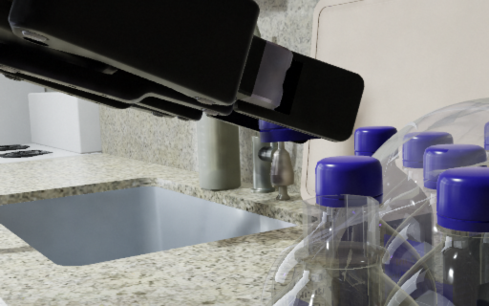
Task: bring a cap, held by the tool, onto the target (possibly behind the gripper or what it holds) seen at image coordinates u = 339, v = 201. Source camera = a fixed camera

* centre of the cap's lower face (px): x=306, y=138
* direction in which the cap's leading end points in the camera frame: [0.09, 0.99, 0.05]
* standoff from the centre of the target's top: 21.4 mm
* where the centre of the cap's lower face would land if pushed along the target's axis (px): x=308, y=201
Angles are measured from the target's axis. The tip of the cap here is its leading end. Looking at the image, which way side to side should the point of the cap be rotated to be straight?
Left
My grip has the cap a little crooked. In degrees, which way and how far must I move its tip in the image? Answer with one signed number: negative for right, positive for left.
3.0°
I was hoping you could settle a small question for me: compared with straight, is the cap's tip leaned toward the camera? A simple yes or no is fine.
Yes
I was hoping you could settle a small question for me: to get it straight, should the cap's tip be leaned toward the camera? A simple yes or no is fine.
No
